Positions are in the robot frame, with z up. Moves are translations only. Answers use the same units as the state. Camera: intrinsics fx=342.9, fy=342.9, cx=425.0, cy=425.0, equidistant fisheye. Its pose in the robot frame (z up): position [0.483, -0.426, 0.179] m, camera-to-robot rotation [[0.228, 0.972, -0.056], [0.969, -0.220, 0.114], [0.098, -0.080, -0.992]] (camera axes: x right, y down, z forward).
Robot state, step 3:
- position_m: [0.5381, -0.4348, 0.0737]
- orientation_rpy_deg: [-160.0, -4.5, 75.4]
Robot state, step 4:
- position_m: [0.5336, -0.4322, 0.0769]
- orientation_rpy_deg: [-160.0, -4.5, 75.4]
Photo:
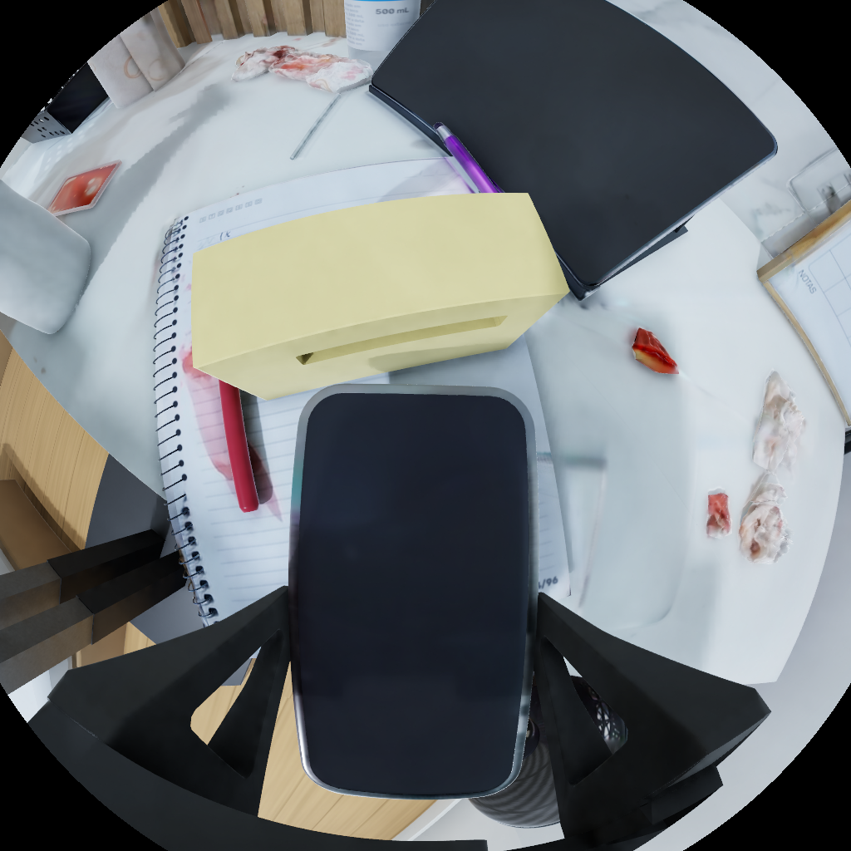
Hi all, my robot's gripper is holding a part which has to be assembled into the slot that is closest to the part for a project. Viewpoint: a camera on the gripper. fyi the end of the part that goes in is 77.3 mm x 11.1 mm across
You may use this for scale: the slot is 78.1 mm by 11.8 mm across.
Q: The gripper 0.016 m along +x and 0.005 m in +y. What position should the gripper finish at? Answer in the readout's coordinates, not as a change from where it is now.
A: [0.5496, -0.4272, 0.0769]
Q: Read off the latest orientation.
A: [-160.0, -4.5, 75.4]
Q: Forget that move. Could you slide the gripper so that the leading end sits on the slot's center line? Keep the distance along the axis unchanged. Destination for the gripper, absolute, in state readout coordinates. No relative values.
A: [0.5336, -0.4319, 0.0723]
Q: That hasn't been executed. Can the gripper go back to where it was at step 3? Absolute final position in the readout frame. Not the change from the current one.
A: [0.5381, -0.4348, 0.0737]
